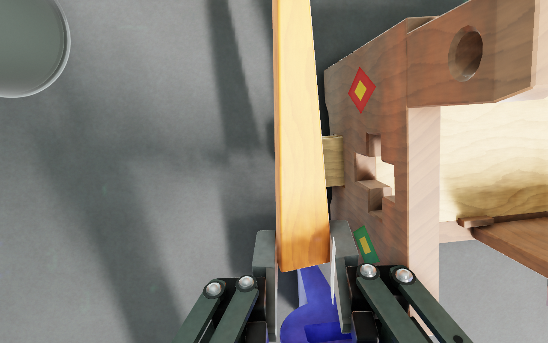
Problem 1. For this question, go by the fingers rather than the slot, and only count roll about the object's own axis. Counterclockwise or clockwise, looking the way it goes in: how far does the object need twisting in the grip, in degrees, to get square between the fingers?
clockwise, 15.2 degrees
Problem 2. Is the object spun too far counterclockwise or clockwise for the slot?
Counterclockwise
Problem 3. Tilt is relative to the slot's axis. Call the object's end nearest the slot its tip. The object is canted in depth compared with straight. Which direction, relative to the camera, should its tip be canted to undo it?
Toward the camera
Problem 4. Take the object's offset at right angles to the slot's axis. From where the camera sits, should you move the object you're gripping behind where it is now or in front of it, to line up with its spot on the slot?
In front
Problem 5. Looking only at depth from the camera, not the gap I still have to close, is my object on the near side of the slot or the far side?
It's on the far side.
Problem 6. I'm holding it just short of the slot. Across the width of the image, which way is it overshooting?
To the left.
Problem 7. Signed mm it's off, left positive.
11 mm
